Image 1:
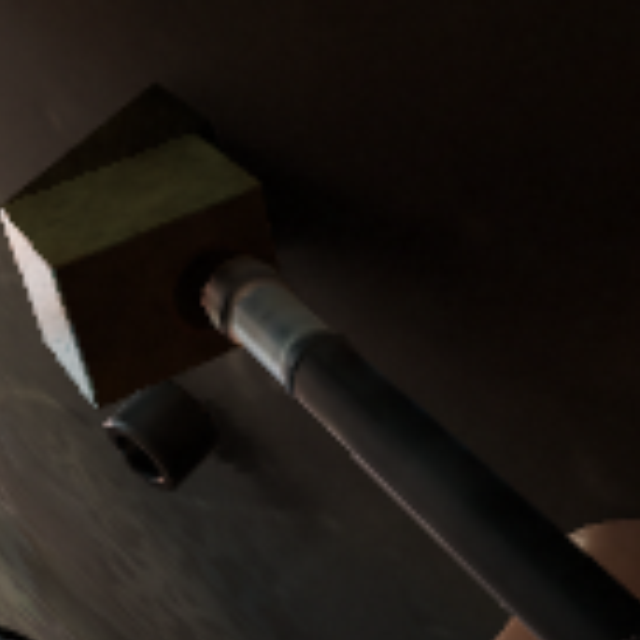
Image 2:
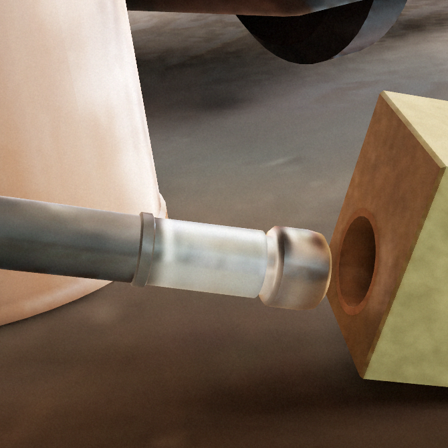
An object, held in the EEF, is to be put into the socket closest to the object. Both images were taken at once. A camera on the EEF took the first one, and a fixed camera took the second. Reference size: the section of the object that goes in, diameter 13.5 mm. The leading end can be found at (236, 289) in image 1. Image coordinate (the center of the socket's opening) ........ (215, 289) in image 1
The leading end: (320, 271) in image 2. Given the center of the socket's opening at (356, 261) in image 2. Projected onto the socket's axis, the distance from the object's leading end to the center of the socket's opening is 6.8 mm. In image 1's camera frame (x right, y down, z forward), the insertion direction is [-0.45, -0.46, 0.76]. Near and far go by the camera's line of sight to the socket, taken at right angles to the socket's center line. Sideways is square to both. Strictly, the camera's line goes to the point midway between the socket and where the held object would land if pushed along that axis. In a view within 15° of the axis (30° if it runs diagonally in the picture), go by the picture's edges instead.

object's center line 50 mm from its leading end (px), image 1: (390, 433)
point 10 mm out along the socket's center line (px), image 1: (240, 313)
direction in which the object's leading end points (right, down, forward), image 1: [-0.45, -0.46, 0.77]
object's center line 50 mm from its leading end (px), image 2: (19, 234)
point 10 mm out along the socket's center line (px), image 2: (300, 254)
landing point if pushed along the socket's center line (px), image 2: (358, 276)
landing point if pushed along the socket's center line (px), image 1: (219, 274)
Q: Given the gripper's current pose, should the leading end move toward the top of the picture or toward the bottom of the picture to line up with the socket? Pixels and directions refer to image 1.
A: down
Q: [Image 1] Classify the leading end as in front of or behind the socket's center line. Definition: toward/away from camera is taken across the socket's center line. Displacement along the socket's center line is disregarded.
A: in front
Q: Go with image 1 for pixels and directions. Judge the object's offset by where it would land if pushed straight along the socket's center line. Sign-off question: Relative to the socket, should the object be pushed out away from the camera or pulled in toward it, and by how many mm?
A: Out away from the camera, 1.8 mm
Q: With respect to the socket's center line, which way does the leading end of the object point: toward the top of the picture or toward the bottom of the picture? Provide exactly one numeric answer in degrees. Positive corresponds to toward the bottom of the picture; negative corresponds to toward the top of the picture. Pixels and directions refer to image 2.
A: 0
